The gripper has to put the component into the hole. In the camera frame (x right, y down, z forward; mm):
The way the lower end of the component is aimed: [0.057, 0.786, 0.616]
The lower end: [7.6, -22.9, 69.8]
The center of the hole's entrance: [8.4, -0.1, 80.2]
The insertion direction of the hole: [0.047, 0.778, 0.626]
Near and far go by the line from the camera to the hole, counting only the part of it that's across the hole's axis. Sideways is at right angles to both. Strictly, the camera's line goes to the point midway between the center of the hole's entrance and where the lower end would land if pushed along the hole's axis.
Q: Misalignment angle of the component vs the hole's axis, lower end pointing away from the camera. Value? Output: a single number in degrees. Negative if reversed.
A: -1
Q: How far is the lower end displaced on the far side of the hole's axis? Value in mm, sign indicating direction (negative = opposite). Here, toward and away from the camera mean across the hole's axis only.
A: 6.2
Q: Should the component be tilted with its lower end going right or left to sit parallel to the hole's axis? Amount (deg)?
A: 1° left
